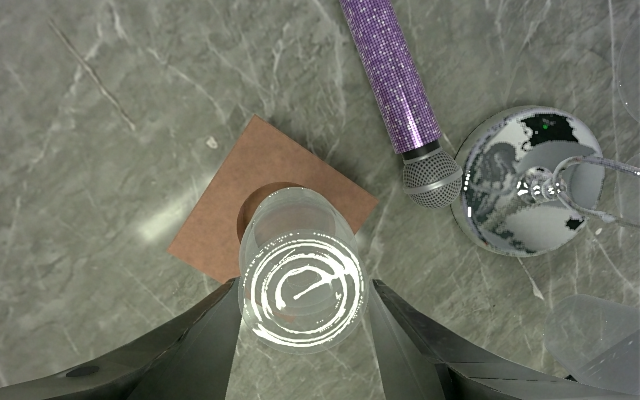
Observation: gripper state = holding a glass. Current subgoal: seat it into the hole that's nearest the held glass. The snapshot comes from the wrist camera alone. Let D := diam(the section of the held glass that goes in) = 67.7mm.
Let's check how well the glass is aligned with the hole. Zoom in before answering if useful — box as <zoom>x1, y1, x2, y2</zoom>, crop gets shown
<zoom>240, 160, 440, 360</zoom>
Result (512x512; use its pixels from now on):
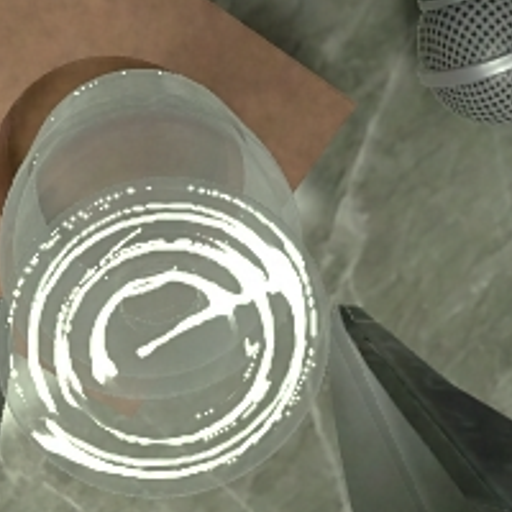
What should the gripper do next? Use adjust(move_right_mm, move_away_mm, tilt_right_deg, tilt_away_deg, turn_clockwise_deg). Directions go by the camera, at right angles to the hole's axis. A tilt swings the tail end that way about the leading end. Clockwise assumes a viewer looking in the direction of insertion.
adjust(-9.3, -1.0, -2, 2, 0)
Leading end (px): (141, 179)
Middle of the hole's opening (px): (111, 173)
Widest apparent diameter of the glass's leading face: 224 px
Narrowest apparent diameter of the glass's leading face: 216 px
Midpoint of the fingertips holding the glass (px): (166, 286)
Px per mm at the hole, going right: 3.3
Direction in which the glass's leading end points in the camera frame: [-0.11, -0.14, 0.98]
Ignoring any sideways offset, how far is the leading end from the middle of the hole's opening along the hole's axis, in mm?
Hard to tell at this size: probably 0 to 20 mm. A closer look would help.
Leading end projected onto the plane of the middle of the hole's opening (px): (141, 178)
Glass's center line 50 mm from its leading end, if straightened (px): (141, 236)
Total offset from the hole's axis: 9.4 mm
